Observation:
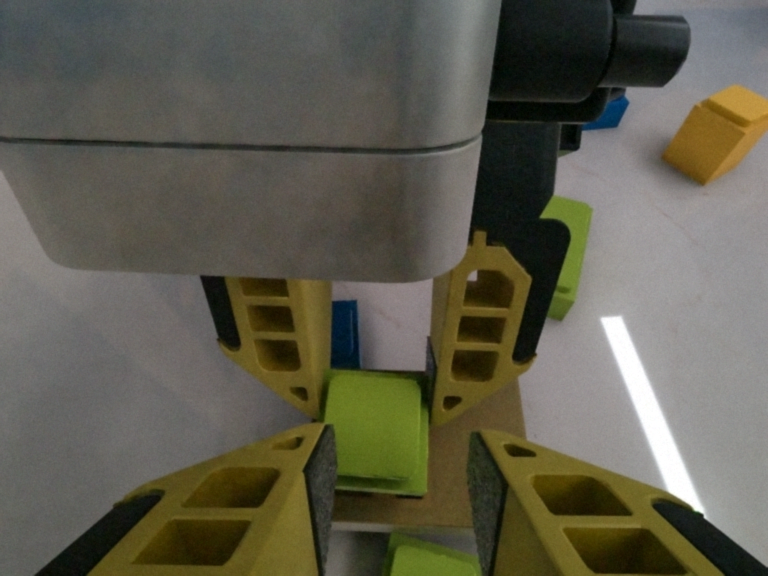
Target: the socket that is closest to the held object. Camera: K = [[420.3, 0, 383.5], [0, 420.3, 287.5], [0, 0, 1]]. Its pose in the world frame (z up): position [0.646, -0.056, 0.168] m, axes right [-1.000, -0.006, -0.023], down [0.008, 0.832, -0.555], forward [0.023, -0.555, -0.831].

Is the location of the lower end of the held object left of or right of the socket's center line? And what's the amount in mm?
0.1 mm left
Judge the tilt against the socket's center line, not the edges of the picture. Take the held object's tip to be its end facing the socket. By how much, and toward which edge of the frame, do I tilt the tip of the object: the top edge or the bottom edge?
5° toward the bottom edge
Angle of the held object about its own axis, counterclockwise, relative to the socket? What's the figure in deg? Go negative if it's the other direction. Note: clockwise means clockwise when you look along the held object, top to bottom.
-2
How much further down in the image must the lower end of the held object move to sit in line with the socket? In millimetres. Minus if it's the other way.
0.0
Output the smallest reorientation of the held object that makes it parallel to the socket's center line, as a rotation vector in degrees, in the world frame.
[5, 1, 0]
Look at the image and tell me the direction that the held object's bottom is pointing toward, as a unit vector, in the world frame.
[0.01, -0.09, -1.00]
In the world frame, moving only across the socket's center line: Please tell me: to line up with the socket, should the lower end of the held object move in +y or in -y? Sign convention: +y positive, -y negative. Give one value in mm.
0.0
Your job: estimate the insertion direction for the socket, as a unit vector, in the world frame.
[0.00, 0.00, -1.00]
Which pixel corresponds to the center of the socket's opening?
(375, 445)
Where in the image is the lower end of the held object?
(374, 437)
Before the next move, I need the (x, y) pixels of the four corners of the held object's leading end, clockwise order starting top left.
(332, 385), (424, 392), (421, 496), (318, 487)
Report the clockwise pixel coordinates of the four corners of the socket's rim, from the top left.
(334, 397), (422, 400), (423, 499), (323, 495)
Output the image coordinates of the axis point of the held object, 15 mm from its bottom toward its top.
(372, 428)
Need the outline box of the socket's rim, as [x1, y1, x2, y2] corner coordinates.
[323, 397, 423, 499]
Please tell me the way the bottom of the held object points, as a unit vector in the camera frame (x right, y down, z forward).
[0.01, 0.48, 0.88]
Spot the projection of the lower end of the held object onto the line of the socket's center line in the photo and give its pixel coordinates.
(374, 437)
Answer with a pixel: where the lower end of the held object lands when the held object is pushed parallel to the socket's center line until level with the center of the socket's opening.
(375, 445)
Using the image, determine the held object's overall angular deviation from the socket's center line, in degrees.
5
